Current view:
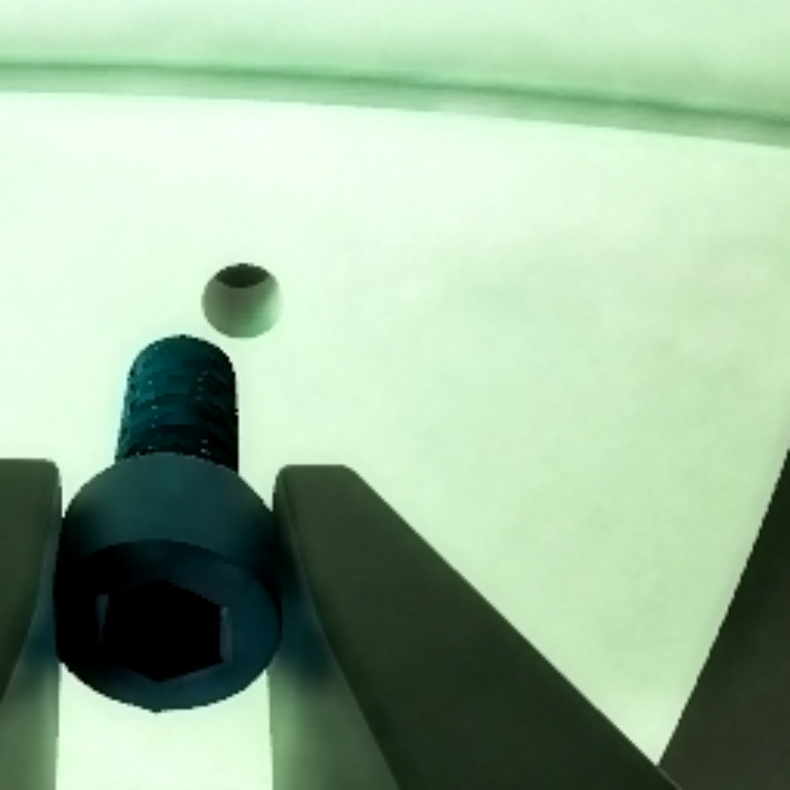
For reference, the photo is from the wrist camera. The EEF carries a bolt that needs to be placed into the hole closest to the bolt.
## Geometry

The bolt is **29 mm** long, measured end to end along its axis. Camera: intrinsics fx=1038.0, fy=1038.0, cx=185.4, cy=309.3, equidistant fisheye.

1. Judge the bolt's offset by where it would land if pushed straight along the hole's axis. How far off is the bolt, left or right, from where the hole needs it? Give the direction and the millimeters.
5.5 mm left

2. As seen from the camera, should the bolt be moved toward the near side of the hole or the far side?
far

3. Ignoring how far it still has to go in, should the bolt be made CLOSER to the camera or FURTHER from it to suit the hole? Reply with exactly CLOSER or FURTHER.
FURTHER

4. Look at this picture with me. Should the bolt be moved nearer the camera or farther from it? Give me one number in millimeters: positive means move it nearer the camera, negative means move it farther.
-9.6 mm
